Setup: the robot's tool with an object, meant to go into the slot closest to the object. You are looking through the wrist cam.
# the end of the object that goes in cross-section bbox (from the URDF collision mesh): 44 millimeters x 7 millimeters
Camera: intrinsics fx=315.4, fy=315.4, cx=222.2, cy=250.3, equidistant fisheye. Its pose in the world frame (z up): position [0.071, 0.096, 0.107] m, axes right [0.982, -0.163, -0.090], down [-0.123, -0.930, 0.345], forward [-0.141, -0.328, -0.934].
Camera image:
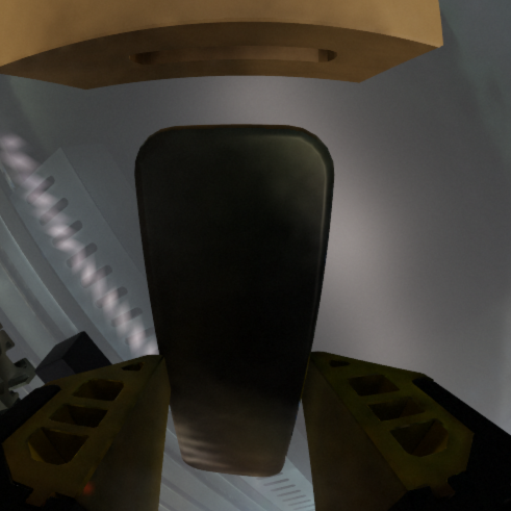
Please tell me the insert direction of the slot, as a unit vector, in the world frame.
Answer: [0.16, 0.99, 0.00]
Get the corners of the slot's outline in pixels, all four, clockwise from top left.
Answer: (123, 55), (342, 51), (329, 63), (140, 65)
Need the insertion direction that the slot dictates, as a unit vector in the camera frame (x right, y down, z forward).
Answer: [-0.01, -0.94, -0.35]
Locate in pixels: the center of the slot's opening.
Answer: (232, 53)
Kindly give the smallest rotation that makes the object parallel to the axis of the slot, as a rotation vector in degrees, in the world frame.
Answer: [-4, 1, 0]
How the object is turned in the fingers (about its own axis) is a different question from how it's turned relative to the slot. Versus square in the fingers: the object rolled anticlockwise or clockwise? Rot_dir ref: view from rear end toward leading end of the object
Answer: Anticlockwise
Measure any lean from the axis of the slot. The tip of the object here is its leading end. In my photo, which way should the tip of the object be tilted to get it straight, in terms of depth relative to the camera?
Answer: Away from the camera
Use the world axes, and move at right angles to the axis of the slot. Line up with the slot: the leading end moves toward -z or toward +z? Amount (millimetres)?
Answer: -z, 9.1 mm
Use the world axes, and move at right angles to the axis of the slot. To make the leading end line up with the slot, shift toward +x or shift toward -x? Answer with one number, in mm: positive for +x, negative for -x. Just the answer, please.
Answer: -0.1
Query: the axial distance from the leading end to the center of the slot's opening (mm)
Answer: 18.2 mm
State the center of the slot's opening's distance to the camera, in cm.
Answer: 7.9 cm
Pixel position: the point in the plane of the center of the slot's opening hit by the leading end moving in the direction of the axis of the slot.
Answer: (229, 42)
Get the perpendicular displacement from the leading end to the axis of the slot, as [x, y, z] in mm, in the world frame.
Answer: [-0.1, 0.0, -9.1]
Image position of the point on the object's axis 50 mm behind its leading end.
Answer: (232, 323)
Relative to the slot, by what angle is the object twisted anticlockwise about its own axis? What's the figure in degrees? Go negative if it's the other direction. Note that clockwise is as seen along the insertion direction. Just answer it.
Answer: 4
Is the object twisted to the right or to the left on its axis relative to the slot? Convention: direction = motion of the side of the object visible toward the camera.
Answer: Left
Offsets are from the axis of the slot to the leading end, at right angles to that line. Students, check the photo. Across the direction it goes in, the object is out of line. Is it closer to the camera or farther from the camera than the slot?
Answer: Closer
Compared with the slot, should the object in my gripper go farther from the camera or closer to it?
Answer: It should go farther from the camera.
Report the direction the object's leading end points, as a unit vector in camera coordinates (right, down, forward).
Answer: [-0.02, -0.91, -0.41]
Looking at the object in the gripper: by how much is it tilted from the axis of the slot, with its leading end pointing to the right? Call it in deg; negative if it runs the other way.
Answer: 0
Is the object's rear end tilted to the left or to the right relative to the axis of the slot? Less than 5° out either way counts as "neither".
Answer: neither
